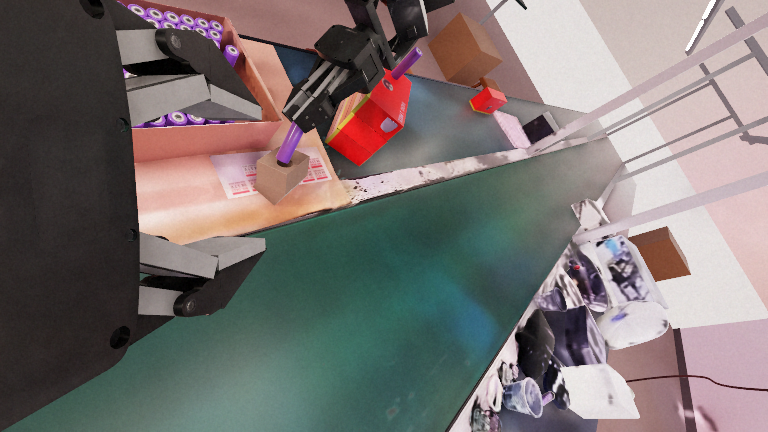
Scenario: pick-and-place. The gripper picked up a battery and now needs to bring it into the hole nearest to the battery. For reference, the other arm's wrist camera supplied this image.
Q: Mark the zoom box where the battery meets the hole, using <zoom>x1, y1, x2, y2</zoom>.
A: <zoom>220, 110, 320, 210</zoom>
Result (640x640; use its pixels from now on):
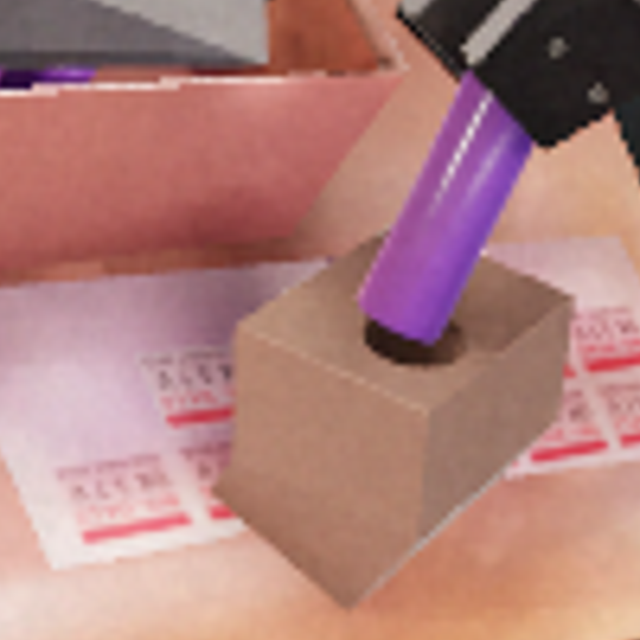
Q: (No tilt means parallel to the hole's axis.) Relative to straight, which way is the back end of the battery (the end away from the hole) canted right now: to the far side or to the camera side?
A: Far side
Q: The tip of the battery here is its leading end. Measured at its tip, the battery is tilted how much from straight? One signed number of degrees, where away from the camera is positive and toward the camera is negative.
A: -22°
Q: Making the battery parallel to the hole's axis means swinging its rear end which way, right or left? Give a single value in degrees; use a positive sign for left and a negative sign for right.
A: 20
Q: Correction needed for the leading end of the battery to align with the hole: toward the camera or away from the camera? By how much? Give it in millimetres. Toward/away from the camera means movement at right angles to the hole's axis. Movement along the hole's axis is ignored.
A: Unclear from this view: probably between 1.0 mm away and 12.0 mm away. A closer look or another angle would help.
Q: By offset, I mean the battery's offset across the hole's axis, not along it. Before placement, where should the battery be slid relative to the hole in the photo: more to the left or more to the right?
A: It should be slid more to the right.
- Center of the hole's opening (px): (416, 338)
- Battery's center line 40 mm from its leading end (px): (480, 153)
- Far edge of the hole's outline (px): (418, 309)
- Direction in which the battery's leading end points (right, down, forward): [-0.50, 0.85, 0.19]
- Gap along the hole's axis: 5.4 mm
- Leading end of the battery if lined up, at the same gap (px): (418, 317)
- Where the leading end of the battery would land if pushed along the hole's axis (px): (395, 344)
